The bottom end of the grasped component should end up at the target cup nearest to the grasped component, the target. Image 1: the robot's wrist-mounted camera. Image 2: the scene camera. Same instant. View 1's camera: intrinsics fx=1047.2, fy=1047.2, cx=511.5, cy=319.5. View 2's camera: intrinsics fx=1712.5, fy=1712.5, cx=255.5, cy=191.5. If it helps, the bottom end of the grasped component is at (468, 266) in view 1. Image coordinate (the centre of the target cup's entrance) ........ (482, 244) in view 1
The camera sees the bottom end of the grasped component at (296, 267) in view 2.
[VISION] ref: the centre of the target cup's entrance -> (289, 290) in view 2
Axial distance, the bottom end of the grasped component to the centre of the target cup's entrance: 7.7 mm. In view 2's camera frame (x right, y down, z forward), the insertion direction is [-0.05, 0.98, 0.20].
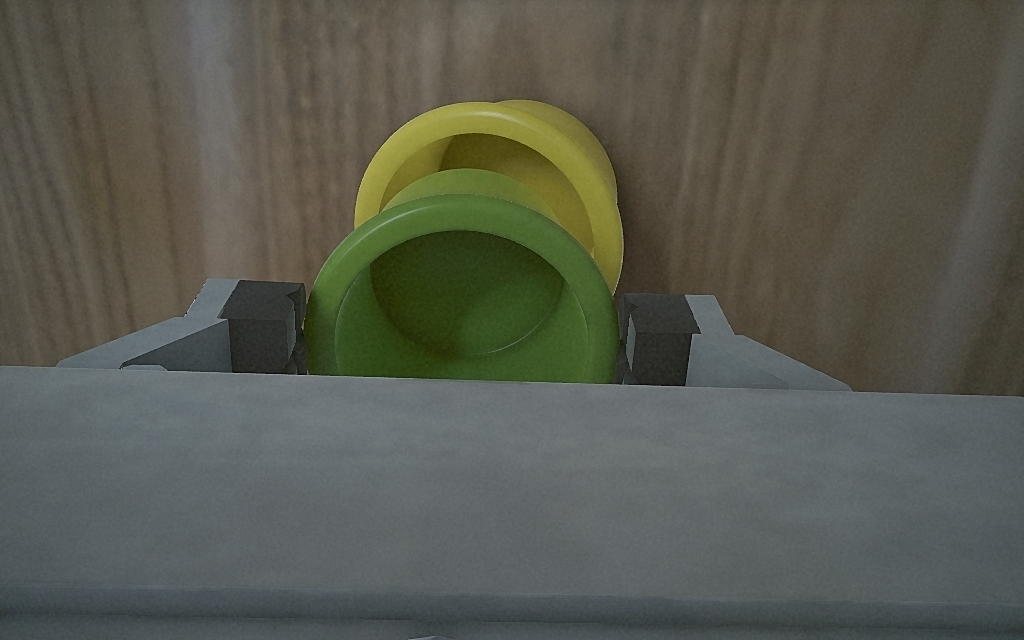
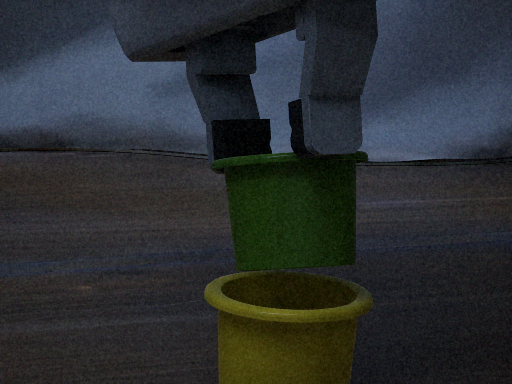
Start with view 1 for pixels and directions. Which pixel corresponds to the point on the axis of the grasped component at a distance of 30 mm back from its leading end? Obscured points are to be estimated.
(462, 334)

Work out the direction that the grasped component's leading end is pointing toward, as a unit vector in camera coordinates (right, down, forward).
[-0.01, -0.42, 0.91]

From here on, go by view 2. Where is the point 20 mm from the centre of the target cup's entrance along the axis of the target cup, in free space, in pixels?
(292, 230)

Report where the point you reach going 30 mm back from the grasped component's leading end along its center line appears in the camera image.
(290, 176)

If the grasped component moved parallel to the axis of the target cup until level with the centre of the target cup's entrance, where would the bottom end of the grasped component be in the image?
(294, 290)

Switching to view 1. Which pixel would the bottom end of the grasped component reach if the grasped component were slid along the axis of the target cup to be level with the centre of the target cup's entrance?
(479, 252)

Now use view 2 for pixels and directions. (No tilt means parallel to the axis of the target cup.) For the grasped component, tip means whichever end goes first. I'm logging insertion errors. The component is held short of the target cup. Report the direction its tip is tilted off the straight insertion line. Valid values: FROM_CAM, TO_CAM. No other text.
TO_CAM

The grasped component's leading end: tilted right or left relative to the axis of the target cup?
right

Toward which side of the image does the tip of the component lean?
Right

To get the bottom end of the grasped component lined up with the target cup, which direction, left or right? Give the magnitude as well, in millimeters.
left, 2 mm

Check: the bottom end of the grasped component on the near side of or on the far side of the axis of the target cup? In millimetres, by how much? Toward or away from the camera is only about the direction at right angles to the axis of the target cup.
0 mm
